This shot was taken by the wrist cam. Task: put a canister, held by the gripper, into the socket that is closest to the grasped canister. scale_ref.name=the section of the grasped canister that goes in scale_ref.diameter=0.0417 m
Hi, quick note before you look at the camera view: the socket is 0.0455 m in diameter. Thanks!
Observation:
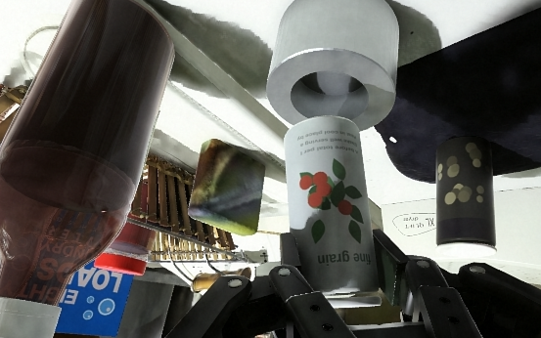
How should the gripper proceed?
Swing the canister's tail end 11° to the left and 5° toward the viewer, pivoting on its leading end. Move the canister 1.7 mm to the right and 2.3 mm away from the viewer. Then push it straight in.

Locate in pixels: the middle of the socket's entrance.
(328, 100)

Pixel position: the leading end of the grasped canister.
(321, 134)

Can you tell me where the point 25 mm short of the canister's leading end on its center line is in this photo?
(324, 176)

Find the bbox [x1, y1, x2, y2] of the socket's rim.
[290, 71, 368, 123]

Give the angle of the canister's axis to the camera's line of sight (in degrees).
62

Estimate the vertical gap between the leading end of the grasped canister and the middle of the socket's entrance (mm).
25.1

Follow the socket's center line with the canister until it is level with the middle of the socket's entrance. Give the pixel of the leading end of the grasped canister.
(326, 97)

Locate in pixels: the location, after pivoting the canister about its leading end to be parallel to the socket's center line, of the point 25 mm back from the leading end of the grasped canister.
(315, 174)
